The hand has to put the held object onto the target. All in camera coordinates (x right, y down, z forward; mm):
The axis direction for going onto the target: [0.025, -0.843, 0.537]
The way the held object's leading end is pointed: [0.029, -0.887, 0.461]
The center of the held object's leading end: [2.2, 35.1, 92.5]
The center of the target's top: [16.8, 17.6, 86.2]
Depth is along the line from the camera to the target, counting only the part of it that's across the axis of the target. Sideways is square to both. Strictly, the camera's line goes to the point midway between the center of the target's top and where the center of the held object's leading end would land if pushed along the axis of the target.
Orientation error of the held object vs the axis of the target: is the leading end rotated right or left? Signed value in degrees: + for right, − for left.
0.7
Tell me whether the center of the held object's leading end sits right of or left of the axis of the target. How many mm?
left, 15.7 mm
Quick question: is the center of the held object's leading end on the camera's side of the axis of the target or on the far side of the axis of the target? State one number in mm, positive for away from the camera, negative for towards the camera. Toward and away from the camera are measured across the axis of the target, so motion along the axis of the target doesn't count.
13.2
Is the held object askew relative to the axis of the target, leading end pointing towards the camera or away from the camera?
towards
